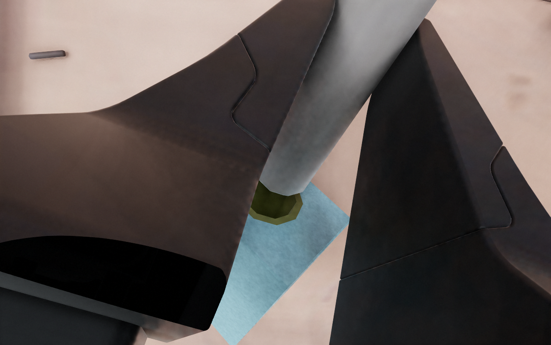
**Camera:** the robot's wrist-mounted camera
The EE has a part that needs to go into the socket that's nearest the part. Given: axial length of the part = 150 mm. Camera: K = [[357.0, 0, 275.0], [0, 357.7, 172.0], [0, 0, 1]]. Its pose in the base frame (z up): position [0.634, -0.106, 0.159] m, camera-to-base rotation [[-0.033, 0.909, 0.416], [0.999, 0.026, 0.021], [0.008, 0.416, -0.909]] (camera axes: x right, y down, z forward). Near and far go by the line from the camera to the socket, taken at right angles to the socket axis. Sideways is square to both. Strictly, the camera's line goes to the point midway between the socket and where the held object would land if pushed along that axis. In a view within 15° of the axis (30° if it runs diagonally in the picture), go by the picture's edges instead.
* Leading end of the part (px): [278, 177]
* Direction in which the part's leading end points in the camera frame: [-0.36, 0.62, 0.70]

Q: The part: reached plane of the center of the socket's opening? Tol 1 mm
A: No
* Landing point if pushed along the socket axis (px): [272, 187]
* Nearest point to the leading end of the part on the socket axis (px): [274, 183]

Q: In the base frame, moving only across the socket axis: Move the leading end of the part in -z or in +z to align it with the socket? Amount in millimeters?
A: 2.5 mm +z

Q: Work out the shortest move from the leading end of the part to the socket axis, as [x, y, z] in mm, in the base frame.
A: [0.7, -1.0, 2.5]

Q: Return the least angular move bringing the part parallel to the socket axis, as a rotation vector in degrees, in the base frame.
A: [0, -1, 0]

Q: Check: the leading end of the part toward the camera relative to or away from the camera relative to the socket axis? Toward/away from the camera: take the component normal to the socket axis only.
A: Away

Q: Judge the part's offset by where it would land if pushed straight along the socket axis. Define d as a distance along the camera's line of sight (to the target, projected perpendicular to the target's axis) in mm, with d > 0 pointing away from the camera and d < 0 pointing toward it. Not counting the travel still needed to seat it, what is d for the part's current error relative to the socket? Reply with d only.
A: 2.8

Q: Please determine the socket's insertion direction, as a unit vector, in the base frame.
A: [0.87, -0.32, -0.36]

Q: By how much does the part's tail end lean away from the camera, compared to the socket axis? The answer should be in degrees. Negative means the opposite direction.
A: -1
